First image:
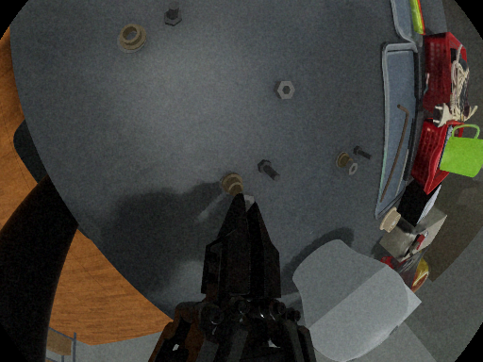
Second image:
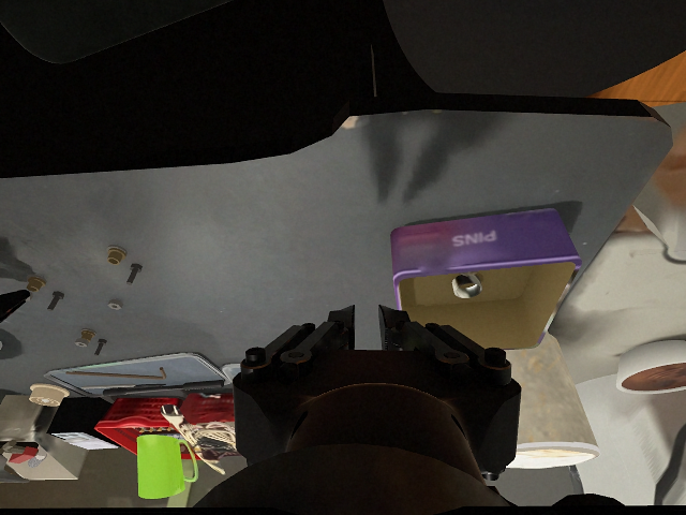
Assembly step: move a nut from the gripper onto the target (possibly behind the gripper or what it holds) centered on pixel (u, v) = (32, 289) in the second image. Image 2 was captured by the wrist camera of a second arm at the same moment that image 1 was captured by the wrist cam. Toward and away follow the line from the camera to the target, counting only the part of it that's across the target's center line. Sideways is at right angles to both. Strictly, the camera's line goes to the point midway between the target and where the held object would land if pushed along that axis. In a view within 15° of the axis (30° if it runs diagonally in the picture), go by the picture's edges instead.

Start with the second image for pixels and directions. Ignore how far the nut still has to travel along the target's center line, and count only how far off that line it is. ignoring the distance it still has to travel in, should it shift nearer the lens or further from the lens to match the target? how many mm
nearer the lens, 7.2 mm

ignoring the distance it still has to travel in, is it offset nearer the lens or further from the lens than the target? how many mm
further from the lens, 7.2 mm

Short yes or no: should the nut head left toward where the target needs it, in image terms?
No

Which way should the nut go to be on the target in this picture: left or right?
right
